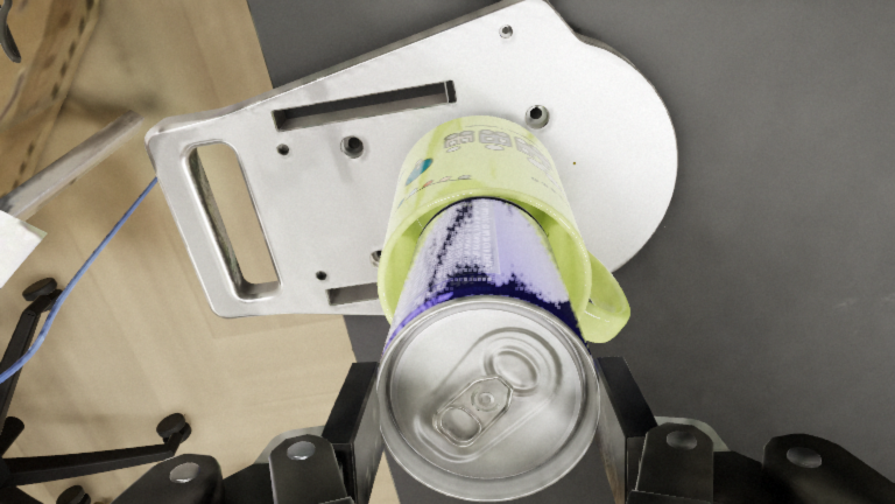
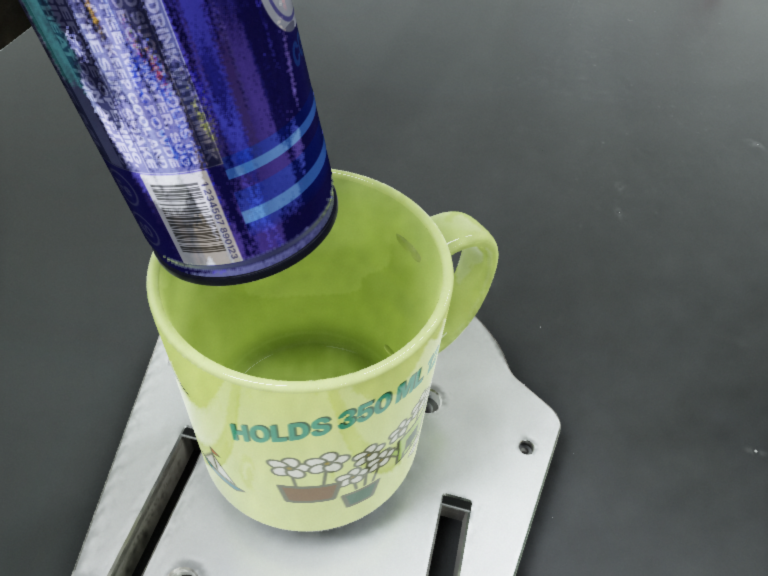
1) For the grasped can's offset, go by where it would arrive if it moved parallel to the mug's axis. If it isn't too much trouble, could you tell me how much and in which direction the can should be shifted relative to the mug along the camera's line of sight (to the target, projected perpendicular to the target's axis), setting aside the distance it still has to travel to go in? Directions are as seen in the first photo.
16.9 mm away from the camera
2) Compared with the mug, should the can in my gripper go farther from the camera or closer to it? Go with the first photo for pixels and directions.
It should go farther from the camera.
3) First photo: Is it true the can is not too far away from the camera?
Yes
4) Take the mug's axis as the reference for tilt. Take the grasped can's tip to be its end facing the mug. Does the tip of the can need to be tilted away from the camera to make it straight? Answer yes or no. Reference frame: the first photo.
no
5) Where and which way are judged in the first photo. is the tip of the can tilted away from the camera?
yes
